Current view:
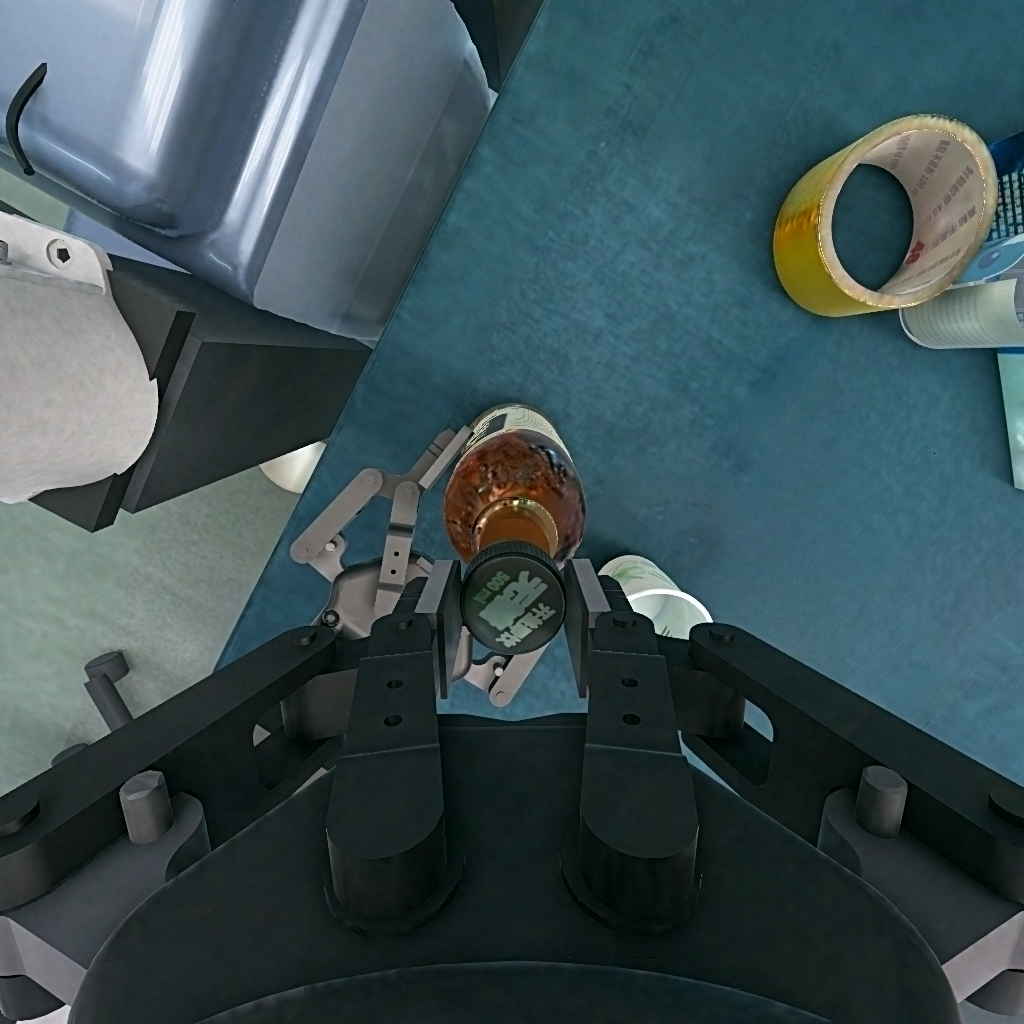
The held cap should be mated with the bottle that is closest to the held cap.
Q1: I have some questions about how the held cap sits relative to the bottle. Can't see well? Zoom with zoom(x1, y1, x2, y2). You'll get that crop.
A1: zoom(420, 460, 630, 670)
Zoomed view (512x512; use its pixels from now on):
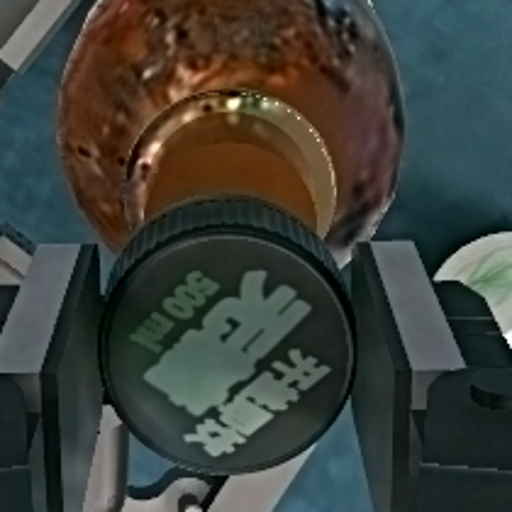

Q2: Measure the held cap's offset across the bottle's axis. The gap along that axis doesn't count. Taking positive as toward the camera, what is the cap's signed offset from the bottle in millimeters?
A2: -2.5 mm

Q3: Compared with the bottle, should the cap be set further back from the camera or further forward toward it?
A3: Further forward

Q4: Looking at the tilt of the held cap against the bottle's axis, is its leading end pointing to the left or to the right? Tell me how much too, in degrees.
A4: left, 1°

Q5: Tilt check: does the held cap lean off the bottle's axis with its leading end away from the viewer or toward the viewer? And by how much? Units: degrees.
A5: away, 7°

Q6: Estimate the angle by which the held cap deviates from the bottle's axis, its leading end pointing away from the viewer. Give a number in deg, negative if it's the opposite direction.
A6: 7

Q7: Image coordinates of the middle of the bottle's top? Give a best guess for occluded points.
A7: (229, 225)

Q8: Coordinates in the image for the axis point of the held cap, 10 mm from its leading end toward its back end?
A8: (225, 336)

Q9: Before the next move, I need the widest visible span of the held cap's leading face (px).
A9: 243 px

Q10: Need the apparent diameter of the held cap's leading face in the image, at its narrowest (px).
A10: 234 px

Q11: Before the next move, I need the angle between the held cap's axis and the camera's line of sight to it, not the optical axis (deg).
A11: 17°

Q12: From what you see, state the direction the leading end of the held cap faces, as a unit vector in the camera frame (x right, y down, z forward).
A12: [0.00, -0.16, 0.99]

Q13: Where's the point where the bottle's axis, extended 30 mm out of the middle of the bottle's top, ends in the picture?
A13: (222, 310)

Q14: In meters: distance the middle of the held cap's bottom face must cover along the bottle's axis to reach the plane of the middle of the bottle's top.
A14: 0.0248 m

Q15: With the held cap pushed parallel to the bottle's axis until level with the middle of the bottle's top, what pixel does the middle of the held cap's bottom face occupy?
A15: (230, 242)

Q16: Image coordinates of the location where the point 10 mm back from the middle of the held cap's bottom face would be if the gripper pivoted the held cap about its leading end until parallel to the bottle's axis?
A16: (222, 345)

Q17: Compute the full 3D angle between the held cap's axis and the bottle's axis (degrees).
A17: 7°
